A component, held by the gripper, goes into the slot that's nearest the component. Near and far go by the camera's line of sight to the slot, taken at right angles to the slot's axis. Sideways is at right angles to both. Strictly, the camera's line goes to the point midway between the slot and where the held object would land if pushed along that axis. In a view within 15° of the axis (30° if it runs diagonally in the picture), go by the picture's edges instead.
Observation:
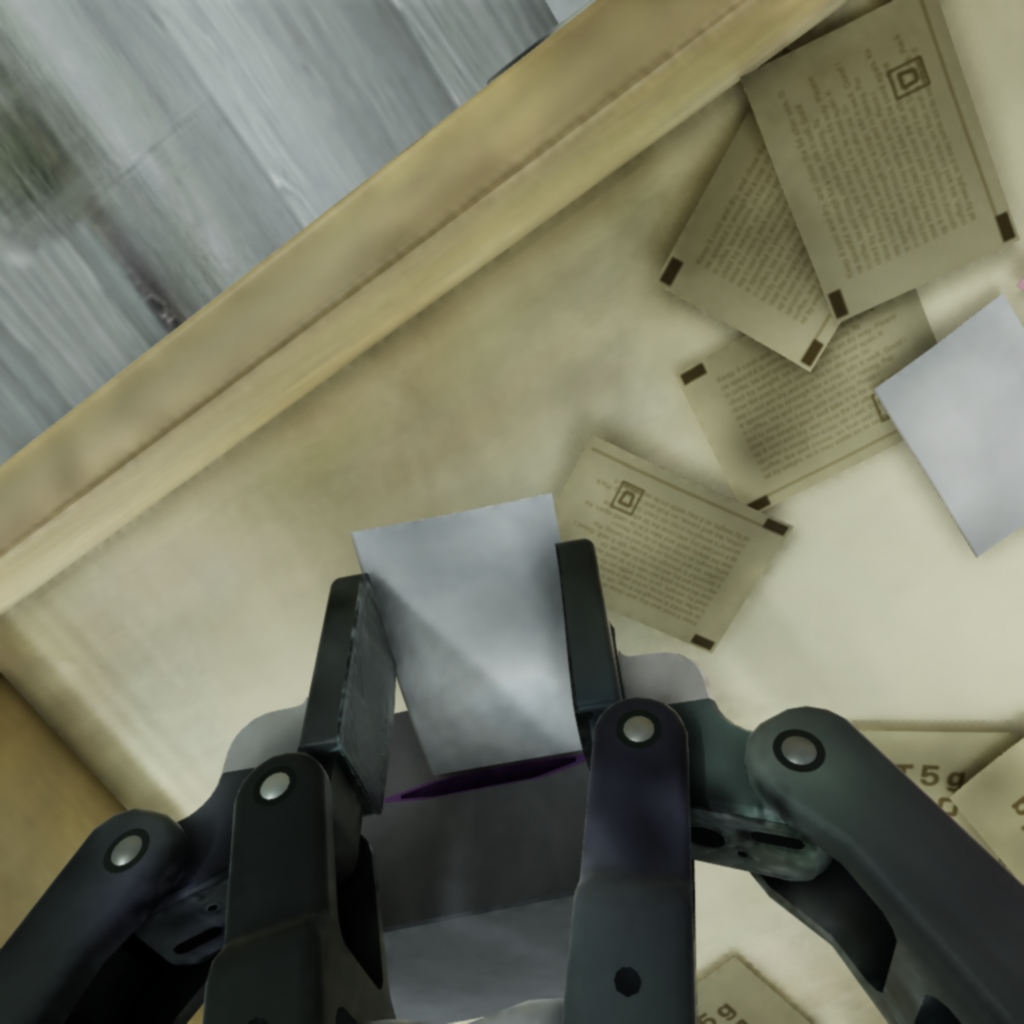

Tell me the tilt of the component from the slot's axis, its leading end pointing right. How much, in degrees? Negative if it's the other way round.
-5.9
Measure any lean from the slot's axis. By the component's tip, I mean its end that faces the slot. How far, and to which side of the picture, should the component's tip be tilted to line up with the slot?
5.9° to the right
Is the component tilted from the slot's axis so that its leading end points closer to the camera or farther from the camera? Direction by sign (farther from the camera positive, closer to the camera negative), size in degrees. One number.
-12.9
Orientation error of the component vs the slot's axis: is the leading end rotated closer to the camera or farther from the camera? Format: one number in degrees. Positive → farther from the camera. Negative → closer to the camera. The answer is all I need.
-12.9
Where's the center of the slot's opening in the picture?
(487, 778)
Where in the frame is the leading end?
(518, 762)
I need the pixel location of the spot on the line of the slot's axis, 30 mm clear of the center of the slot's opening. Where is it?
(444, 688)
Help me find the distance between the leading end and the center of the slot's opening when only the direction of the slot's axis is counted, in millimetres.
1.0 mm
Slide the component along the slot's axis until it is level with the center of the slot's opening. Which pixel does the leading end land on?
(519, 764)
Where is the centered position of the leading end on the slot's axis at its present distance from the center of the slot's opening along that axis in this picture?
(486, 775)
